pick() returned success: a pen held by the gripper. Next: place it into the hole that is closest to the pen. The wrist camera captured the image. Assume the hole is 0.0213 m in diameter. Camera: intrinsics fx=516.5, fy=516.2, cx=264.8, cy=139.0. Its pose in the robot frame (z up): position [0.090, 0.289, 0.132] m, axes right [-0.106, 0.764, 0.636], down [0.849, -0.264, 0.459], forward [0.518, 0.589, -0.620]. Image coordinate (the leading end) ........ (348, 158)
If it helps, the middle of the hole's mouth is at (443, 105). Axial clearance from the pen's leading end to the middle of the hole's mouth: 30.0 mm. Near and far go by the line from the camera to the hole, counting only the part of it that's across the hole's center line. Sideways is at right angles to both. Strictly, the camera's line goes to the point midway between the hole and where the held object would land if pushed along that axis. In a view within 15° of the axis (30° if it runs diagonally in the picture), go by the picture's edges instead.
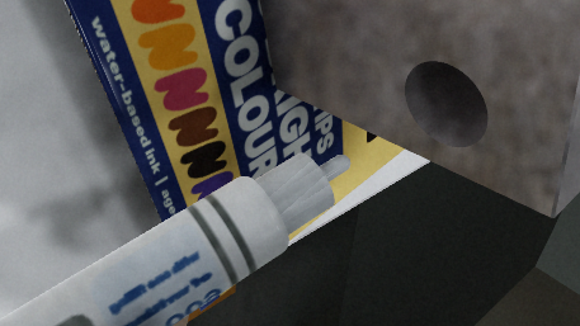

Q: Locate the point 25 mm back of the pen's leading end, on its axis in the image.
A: (238, 228)
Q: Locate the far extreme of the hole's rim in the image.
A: (417, 123)
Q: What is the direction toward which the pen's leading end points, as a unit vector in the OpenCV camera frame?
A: [0.83, -0.48, 0.28]
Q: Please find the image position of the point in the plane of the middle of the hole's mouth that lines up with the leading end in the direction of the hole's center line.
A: (444, 90)
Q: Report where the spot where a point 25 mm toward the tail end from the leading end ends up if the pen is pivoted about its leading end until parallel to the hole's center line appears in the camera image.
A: (246, 231)
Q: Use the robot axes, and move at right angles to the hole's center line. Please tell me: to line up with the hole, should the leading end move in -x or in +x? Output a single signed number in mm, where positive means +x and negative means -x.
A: 4
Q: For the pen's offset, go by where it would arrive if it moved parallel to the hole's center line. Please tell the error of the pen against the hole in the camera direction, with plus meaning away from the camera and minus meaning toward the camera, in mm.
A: -3 mm
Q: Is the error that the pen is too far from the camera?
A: No
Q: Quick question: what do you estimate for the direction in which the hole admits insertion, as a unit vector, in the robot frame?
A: [-0.26, 0.96, 0.00]
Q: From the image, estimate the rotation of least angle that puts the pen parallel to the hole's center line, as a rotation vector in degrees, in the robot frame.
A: [-7, -2, -6]
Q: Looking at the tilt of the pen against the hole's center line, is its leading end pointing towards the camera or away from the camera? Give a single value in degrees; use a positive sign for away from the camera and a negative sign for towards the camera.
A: -8.9
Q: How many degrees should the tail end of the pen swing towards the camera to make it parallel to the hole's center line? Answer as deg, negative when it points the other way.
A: 8.9
